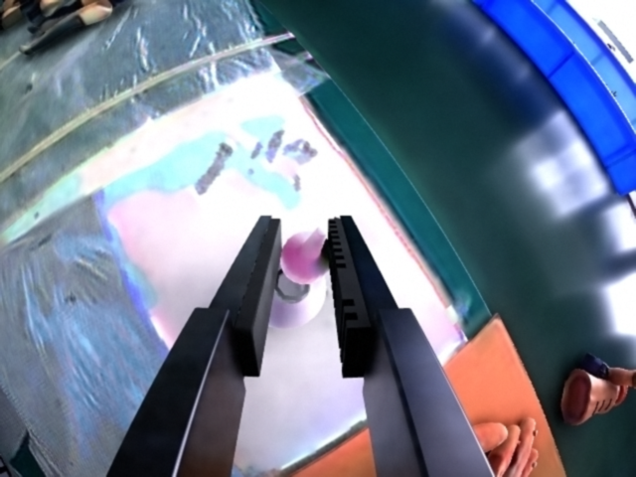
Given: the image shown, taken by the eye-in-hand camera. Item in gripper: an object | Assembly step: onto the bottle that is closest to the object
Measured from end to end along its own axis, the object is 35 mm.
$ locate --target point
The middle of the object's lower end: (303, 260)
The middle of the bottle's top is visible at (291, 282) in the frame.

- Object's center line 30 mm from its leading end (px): (317, 235)
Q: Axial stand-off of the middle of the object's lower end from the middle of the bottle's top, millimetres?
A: Hard to tell from nearly end-on: probably 0 to 10 mm. A look from the side would help.
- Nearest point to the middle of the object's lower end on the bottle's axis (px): (292, 281)
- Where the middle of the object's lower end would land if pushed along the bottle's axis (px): (303, 262)
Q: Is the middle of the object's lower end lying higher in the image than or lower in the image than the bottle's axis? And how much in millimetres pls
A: Higher, 7.4 mm
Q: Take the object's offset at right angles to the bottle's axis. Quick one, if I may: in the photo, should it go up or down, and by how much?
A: Down, 7.4 mm
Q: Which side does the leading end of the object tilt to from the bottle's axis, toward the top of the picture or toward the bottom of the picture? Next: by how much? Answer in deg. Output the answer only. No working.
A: Down, 1°
